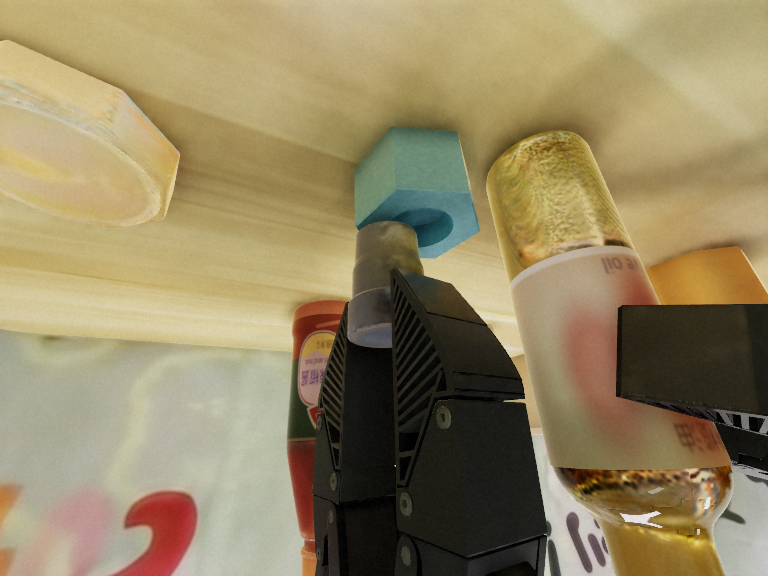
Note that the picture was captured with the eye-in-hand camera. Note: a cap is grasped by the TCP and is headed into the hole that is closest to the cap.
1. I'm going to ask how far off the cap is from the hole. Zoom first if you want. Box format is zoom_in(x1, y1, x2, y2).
zoom_in(320, 190, 520, 390)
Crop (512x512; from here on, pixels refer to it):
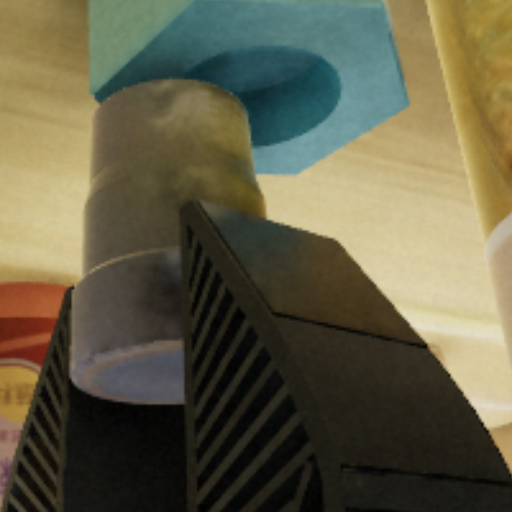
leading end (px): (168, 124)
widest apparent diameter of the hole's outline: 175 px
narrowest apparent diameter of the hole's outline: 100 px
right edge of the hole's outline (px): (341, 93)
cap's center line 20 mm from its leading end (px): (175, 230)
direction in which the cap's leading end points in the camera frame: [-0.05, -0.91, 0.41]
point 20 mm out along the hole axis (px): (265, 208)
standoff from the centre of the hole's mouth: 0.7 mm
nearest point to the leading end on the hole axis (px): (254, 104)
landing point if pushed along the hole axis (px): (168, 121)
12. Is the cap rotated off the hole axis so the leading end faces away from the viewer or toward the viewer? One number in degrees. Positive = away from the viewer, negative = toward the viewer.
-1
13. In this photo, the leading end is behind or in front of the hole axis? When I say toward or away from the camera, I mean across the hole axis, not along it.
behind
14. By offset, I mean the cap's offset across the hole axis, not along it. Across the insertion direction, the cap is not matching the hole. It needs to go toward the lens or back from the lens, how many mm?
Toward the lens, 3.3 mm.
